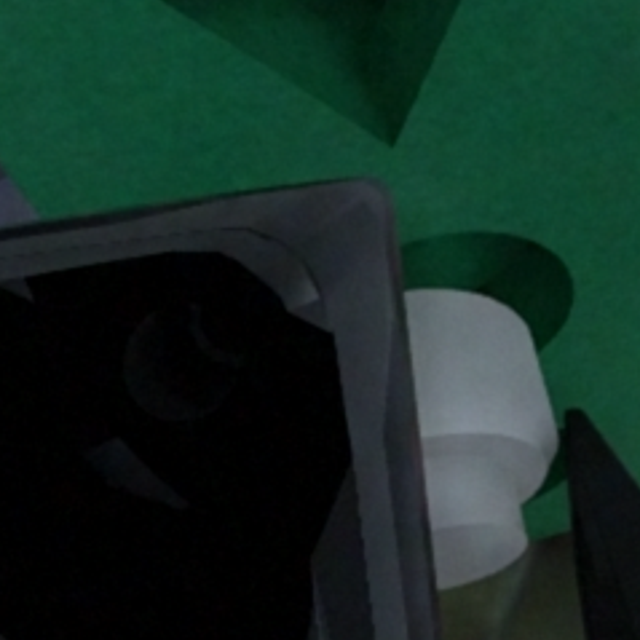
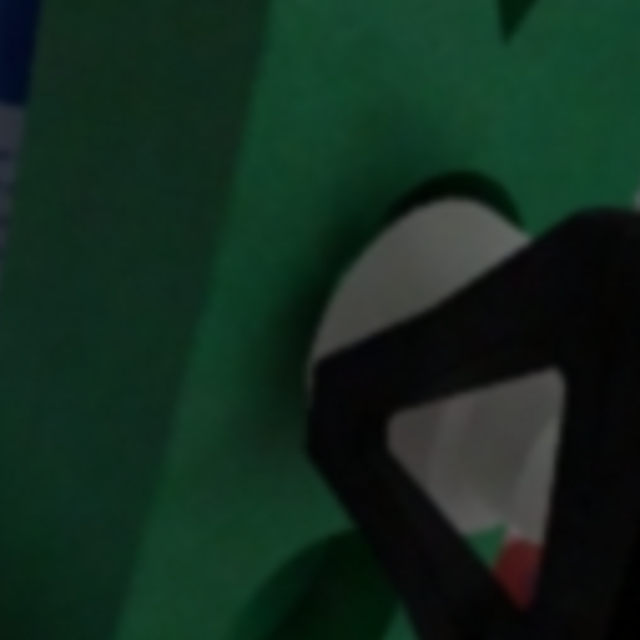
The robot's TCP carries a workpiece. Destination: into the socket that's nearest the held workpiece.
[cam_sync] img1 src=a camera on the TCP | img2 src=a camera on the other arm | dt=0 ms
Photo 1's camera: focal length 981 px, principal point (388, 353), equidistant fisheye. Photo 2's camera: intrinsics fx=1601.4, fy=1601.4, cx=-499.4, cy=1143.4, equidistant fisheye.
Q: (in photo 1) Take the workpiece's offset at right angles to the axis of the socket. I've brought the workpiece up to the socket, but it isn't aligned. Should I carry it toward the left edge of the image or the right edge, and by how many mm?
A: The right edge, 9.0 mm

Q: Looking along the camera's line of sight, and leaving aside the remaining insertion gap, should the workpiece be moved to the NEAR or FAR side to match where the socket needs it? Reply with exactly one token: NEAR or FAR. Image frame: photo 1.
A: NEAR

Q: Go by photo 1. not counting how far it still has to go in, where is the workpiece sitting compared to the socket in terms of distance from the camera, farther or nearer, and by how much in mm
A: farther, 1.5 mm

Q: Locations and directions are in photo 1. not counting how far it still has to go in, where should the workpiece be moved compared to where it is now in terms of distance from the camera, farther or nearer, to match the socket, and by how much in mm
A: nearer, 1.5 mm
